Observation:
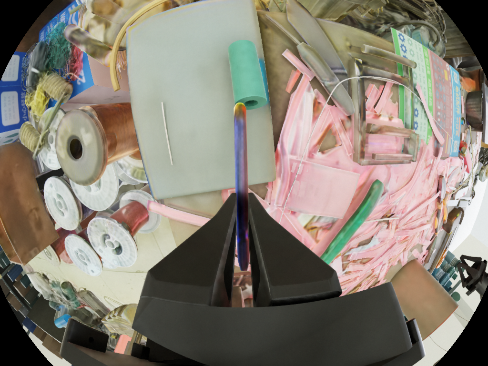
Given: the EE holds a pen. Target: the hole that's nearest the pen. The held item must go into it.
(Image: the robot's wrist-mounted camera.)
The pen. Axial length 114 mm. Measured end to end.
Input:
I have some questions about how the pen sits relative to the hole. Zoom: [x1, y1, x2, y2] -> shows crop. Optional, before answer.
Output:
[190, 60, 290, 160]
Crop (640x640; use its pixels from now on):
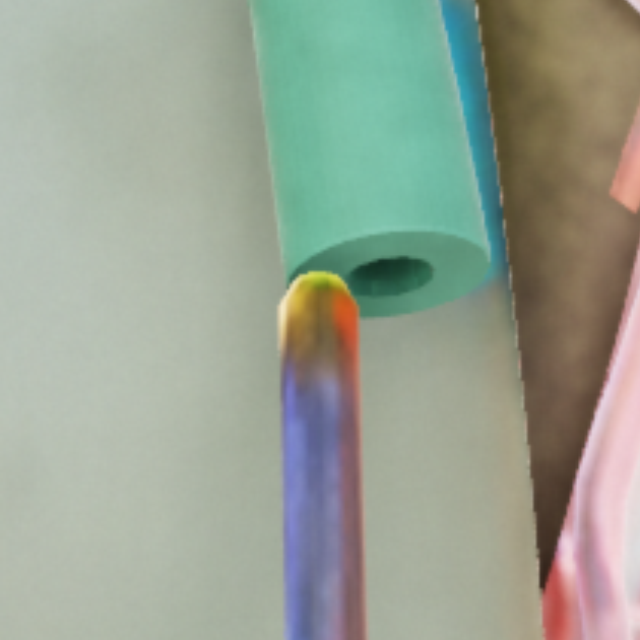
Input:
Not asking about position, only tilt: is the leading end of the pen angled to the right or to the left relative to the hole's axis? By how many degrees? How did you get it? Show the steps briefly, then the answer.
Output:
Leading end at (317, 282)
30 mm back along its center line: (323, 552)
If it were straight, that would be at (353, 549)
The difference has a component of 29.9 px to the left
At about 9.88 px/mm, that's 29.9 / 9.88 = 3.0 mm
Its tail end leans asin(3.0 / 30) = 6° that way, so its leading end points to the right
Final answer: 6° right
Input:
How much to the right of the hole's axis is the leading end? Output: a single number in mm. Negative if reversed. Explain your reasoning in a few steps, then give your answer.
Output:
Leading end at (317, 282), hole at (389, 277)
Gap along the axis ≈ 0.9 mm
Pushed straight in, it lands at (316, 275)
Its miss has a component of 71.0 px to the left
Scale that way ≈ 9.26 px/mm
Offset = 71.0 / 9.26 = 7.7 mm
Final answer: -7.7
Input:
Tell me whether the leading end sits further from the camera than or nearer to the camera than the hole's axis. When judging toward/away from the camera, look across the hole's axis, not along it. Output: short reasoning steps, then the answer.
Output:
Leading end at (317, 282), hole at (389, 277)
Gap along the axis ≈ 0.9 mm
Pushed straight in, it lands at (316, 275)
Its miss has a component of 12.3 px nearer to the camera
Scale that way ≈ 3.83 px/mm
Offset = 12.3 / 3.83 = 3.2 mm
Final answer: nearer
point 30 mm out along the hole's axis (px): (427, 537)
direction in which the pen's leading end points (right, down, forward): [-0.02, -1.00, 0.00]
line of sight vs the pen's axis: 65°
